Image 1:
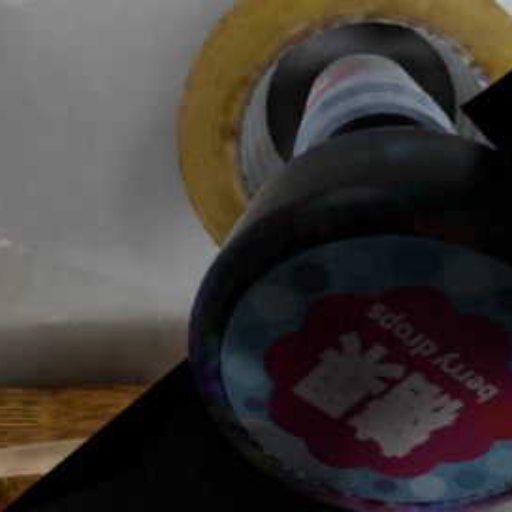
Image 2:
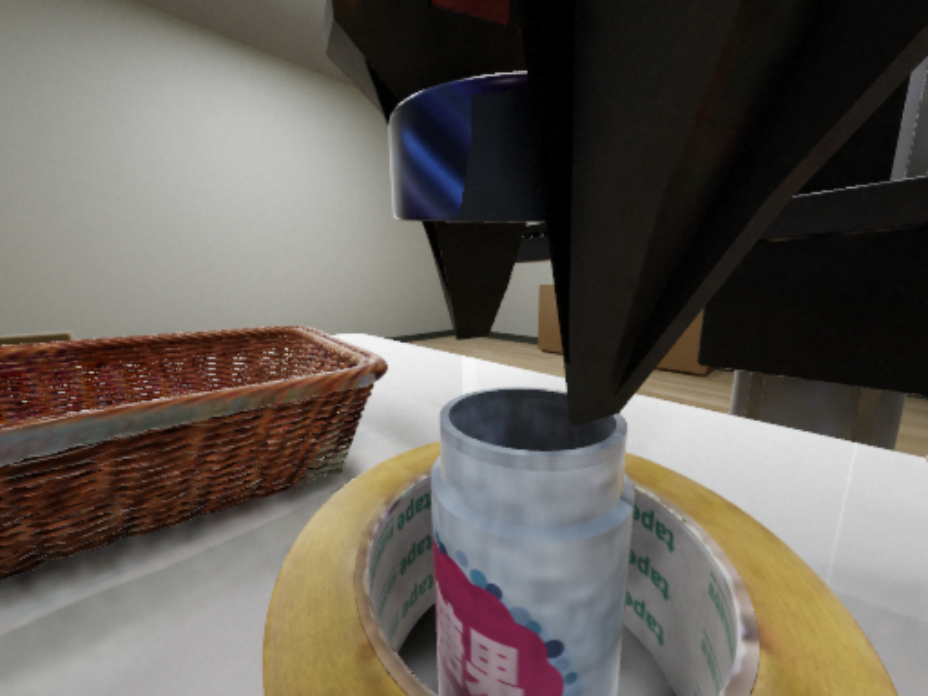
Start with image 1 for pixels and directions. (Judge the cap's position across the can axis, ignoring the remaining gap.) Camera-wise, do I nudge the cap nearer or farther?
farther
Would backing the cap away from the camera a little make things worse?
No
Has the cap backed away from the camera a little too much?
No
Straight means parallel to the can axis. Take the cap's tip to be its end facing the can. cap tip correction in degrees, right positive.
-10
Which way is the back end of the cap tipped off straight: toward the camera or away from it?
The back end is tipped away from the camera.
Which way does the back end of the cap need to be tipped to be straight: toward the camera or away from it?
The back end needs to be tipped toward the camera.
